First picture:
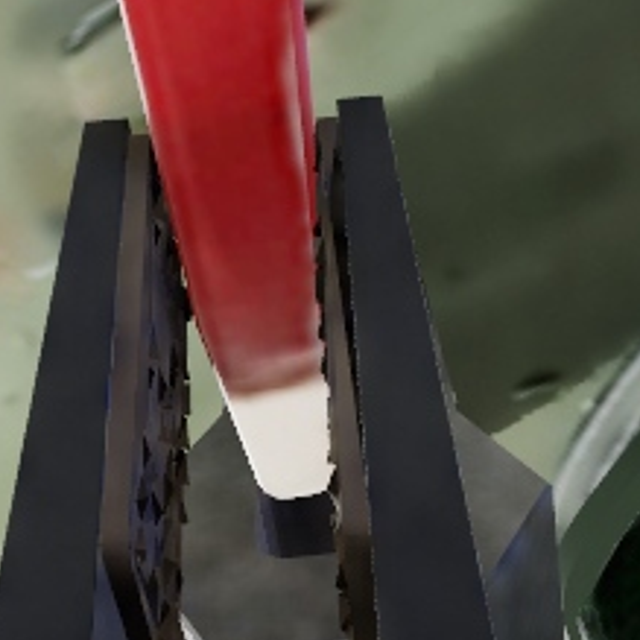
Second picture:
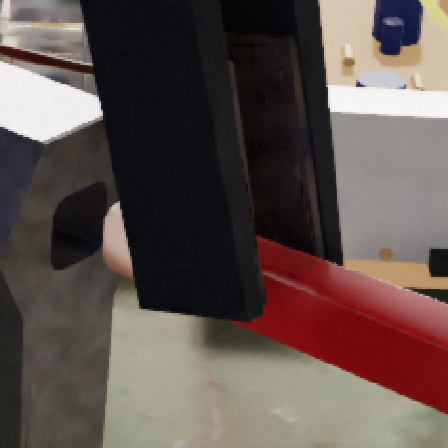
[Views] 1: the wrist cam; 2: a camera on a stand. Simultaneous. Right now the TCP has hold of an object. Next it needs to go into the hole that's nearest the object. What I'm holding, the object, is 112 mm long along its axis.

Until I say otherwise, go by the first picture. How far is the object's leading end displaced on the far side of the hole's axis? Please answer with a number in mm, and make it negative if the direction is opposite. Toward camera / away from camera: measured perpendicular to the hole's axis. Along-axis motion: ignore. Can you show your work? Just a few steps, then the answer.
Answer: The first picture: leading end at [300, 466], hole at [328, 505]
The second picture: leading end at [112, 230], hole at [79, 226]
Let g be the gap along the axis, d the offset away from the first picture's camera, and s the offset to the right in the first picture
s ≈ -2.3 mm
In the first picture it looks 4.4 mm out along the axis: 0.77 g + 0.64 d + 0.01 s = 4.4
In the second picture it looks -1.6 mm across the axis (down is positive): 0.81 d + 0.59 s = -1.6
Solving: g = 6.0 mm, d = -0.3 mm
Answer: -0.3
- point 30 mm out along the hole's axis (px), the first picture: [288, 266]
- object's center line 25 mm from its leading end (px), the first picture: [262, 265]
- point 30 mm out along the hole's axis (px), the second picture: [208, 277]
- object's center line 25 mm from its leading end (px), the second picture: [221, 270]
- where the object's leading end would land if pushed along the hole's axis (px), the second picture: [87, 220]
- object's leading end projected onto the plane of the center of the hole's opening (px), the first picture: [308, 511]
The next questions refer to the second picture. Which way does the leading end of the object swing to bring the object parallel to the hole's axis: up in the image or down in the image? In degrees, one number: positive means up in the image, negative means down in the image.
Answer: 1
